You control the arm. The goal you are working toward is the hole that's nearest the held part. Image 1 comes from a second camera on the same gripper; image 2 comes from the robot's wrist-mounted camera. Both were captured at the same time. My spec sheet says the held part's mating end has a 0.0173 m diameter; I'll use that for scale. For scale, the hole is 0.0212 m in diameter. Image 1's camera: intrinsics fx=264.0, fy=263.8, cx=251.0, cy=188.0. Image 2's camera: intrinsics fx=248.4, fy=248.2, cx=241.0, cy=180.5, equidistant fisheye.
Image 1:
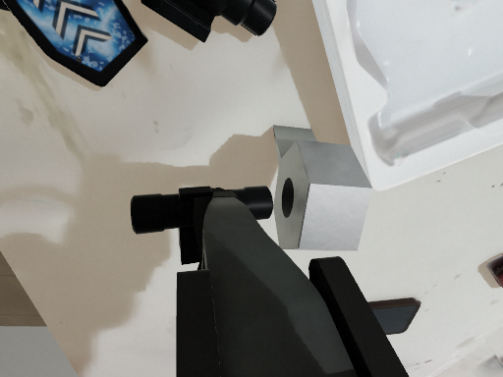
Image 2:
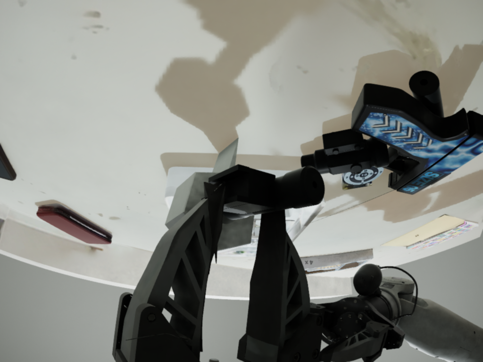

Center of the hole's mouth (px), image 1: [287, 197]
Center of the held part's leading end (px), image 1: [267, 201]
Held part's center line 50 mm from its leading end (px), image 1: [166, 211]
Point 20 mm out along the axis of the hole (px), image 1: [249, 195]
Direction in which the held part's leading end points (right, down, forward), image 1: [0.95, -0.08, 0.30]
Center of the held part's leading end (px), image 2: [231, 205]
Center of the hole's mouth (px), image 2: [223, 208]
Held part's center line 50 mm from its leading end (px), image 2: [291, 190]
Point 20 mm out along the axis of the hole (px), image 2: [242, 198]
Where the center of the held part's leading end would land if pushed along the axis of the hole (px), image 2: [221, 211]
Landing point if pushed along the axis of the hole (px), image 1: [287, 203]
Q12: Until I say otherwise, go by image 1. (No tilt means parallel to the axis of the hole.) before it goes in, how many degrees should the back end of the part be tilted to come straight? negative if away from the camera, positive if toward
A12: -8°
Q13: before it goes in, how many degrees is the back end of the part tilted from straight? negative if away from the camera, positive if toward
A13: +8°
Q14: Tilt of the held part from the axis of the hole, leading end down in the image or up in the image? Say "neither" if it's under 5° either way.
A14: Up
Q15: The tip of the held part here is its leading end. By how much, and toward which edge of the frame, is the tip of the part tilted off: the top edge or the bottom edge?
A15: 8° toward the top edge
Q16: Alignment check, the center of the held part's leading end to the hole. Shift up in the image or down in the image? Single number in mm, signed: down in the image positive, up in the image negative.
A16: -2.8
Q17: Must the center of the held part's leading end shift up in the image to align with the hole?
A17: Yes
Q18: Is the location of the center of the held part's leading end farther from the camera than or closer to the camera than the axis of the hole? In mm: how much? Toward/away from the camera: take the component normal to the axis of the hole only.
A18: Closer, 0.8 mm
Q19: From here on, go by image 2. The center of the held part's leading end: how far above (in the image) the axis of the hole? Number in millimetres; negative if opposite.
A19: -0.8
